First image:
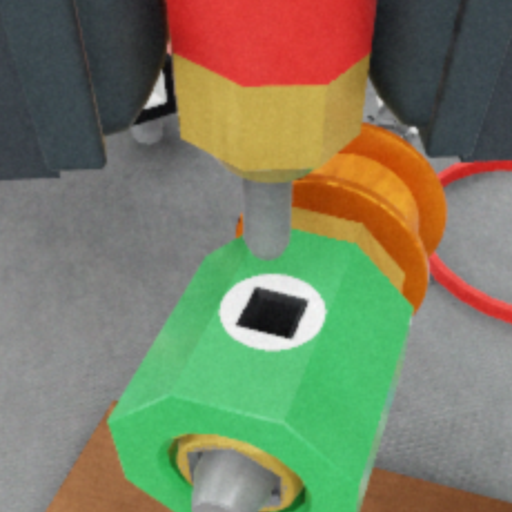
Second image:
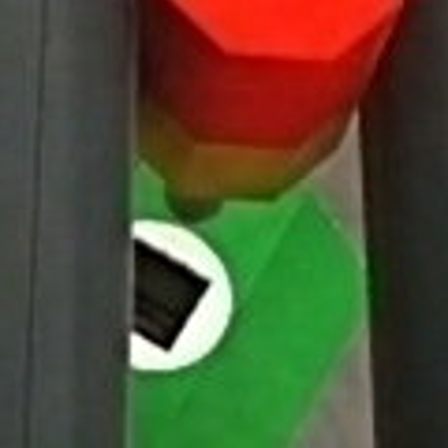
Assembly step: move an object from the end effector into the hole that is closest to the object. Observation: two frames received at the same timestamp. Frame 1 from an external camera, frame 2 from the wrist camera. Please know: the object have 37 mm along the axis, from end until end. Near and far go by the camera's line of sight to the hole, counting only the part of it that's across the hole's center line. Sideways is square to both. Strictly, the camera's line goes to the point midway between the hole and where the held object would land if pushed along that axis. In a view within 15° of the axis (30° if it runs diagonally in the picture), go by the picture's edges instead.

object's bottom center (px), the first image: (266, 250)
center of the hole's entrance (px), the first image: (273, 311)
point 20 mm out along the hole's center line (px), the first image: (270, 178)
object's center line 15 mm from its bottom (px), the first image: (267, 133)
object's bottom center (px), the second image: (190, 204)
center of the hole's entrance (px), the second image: (152, 294)
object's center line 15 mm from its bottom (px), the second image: (221, 112)
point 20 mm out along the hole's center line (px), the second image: (194, 193)
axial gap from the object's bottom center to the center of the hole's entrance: 12.5 mm
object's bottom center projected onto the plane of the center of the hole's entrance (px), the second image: (164, 266)
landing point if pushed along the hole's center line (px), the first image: (268, 327)
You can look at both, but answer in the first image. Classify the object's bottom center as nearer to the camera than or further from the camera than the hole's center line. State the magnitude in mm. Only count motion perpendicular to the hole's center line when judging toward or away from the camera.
2.7 mm nearer
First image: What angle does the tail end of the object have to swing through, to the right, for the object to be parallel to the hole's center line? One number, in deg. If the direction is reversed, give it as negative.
-1
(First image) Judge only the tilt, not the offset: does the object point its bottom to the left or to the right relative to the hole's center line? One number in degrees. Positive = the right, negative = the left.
-1
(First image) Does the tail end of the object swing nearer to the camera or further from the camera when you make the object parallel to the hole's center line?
further
